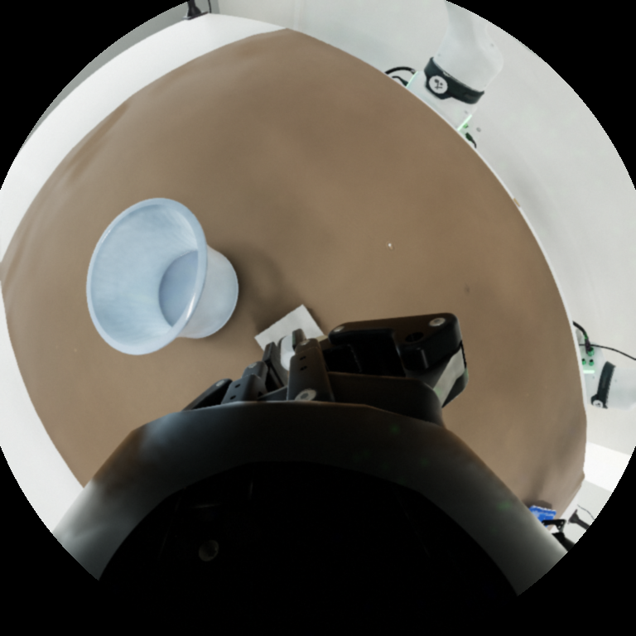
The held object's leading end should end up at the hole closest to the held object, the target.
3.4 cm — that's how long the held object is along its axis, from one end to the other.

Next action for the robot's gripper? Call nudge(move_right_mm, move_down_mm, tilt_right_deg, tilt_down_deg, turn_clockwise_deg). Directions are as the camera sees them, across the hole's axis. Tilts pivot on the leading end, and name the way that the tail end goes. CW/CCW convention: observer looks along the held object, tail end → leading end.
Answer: nudge(-2.7, 2.0, -1, -14, 0)
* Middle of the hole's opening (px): [288, 346]
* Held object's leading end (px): [291, 344]
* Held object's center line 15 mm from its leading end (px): [292, 351]
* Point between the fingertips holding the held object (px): [290, 350]

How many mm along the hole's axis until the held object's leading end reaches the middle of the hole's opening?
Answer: Can't tell exactly from nearly end-on: probably 0 to 19 mm. A side view would help.
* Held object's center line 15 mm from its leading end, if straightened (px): [291, 345]
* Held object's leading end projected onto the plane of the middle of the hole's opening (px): [291, 343]
